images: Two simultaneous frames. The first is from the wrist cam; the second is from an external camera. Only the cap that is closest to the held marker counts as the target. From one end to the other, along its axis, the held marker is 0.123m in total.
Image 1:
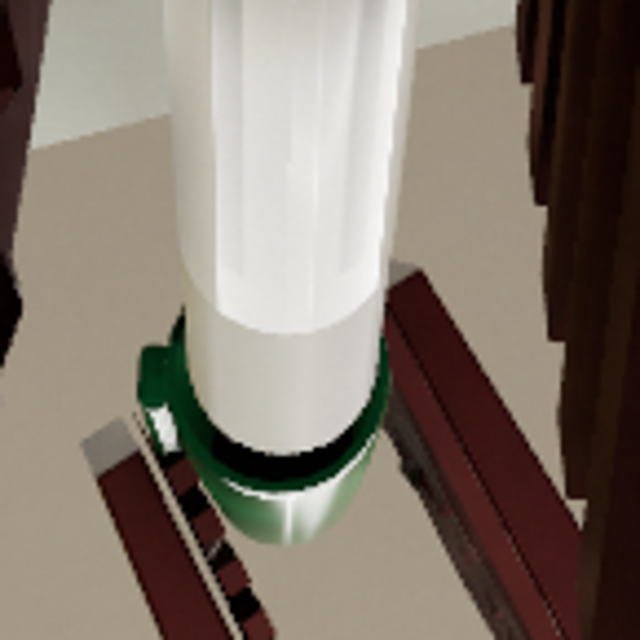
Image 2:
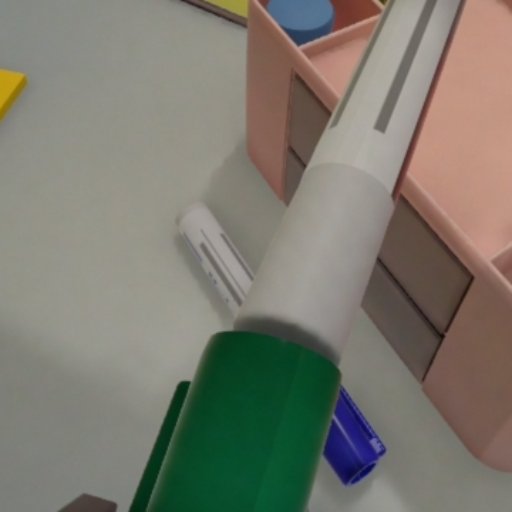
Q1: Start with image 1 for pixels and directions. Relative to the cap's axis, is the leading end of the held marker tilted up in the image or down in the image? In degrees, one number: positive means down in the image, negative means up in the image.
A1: 9
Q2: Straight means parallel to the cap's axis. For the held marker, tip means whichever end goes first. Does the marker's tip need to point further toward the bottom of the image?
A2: No
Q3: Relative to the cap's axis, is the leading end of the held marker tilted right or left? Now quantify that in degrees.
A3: 1 degree left
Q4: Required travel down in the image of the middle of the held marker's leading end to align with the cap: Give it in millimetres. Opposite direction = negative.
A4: 0.5
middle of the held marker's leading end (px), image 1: [282, 355]
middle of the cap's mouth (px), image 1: [276, 367]
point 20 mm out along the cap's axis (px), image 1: [272, 311]
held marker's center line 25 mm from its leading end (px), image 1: [286, 214]
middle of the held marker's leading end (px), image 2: [283, 350]
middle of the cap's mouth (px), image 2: [274, 360]
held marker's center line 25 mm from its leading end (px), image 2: [348, 192]
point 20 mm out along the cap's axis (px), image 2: [321, 212]
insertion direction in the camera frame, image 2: [-0.21, 0.78, -0.59]
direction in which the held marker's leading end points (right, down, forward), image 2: [-0.27, 0.67, -0.69]
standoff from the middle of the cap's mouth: 1.5 mm
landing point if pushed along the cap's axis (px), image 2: [279, 363]
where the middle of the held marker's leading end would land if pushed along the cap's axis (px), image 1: [282, 359]
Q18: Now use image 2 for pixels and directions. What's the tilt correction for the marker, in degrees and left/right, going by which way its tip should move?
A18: 5° right
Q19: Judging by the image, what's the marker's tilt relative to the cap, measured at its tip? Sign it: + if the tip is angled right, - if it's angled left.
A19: -5°
